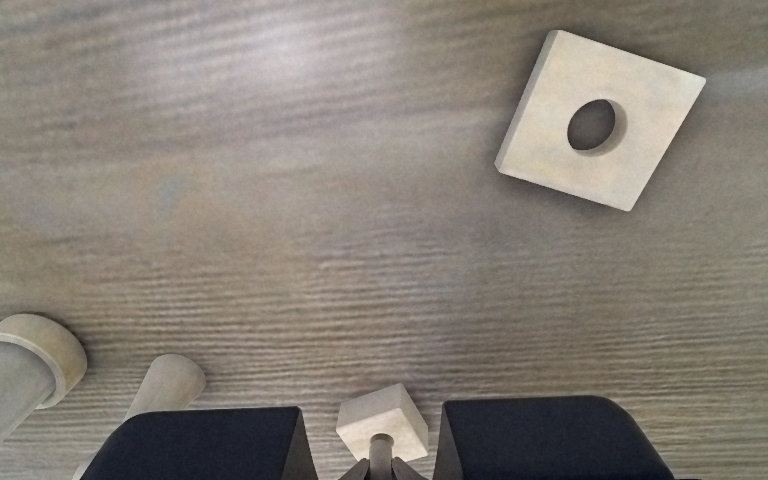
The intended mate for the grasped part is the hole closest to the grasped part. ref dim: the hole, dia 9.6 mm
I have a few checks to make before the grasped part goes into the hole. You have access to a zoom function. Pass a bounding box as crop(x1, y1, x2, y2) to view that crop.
crop(330, 350, 460, 480)
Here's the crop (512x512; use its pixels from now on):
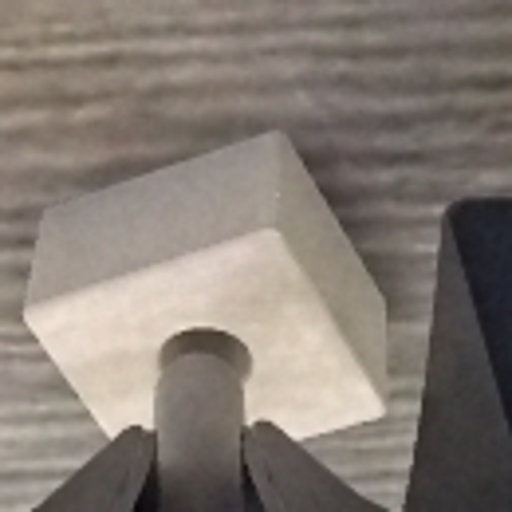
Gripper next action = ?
Tilt the grasped part's back end 2.0° to the left and 27.7° away from the viewer, pivoting on its leading end. Move the grasped part 9.3 mm away from the viewer. Then slide it straight in.
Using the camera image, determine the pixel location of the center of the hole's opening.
[205, 364]
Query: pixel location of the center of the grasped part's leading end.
[199, 396]
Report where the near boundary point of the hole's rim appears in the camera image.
[208, 331]
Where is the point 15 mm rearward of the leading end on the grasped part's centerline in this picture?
[199, 468]
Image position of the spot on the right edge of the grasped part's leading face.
[244, 399]
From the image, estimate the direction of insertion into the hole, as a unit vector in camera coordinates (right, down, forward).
[0.06, -0.42, 0.90]
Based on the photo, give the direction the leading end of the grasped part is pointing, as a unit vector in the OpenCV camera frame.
[-0.01, 0.04, 1.00]
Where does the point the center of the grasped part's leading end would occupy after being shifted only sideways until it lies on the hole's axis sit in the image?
[197, 462]
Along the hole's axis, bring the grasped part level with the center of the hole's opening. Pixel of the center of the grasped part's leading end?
[207, 300]
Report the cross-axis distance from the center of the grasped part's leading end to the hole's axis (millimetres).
9.3
